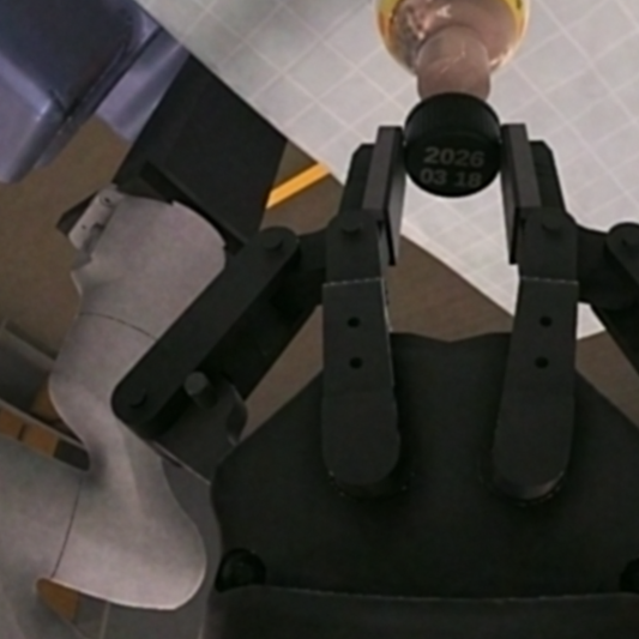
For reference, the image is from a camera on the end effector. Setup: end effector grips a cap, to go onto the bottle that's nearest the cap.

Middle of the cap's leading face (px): (452, 130)
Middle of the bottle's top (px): (453, 87)
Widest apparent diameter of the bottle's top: 74 px
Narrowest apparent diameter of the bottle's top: 59 px
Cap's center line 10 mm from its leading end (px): (452, 152)
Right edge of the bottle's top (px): (491, 87)
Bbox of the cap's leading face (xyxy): [403, 90, 501, 165]
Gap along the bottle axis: 18.5 mm
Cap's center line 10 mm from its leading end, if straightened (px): (452, 152)
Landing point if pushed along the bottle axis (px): (452, 95)
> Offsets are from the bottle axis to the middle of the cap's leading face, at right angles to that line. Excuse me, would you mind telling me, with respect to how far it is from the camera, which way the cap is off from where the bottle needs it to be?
Too far from the camera
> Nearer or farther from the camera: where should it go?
nearer
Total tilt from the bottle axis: 1°
